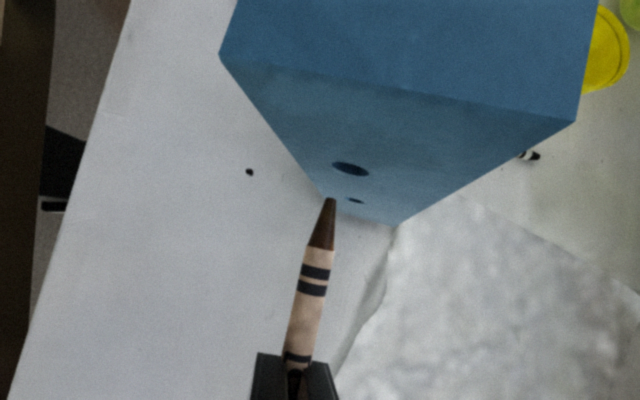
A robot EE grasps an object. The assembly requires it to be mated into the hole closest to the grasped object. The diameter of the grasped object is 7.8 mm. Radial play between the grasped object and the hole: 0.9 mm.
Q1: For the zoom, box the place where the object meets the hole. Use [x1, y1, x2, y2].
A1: [250, 140, 420, 310]
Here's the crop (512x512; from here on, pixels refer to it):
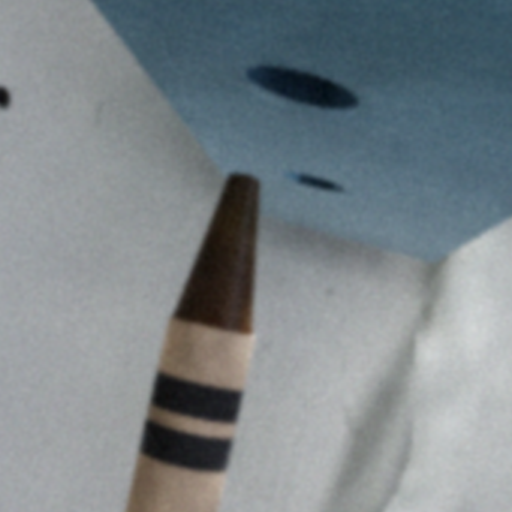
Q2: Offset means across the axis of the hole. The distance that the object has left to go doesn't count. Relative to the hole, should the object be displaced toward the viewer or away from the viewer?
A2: Toward the viewer
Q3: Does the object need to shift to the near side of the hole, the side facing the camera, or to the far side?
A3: near
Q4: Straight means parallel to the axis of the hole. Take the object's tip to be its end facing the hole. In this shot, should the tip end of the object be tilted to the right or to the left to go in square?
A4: It should be tilted to the right.
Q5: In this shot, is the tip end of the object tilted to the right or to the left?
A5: It's tilted to the left.
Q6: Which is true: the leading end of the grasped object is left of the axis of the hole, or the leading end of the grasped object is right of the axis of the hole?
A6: left
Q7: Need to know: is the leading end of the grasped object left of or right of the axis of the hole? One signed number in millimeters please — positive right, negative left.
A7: -2.5
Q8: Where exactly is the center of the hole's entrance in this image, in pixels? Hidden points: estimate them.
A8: [301, 88]
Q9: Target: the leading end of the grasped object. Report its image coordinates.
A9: [245, 175]
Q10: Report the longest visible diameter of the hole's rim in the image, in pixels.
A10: 118
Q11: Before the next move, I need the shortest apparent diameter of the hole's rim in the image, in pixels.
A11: 30
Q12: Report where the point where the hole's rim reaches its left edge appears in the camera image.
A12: [244, 72]
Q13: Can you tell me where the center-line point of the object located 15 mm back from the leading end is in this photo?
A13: [209, 340]
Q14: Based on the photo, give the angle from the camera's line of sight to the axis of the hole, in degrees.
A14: 75
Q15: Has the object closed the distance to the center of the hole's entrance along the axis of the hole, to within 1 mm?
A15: no
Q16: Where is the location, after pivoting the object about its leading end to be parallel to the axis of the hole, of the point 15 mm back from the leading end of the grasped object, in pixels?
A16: [197, 337]
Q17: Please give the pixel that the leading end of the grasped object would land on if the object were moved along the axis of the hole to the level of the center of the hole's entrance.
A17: [267, 101]
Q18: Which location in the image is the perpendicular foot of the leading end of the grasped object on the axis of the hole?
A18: [277, 171]
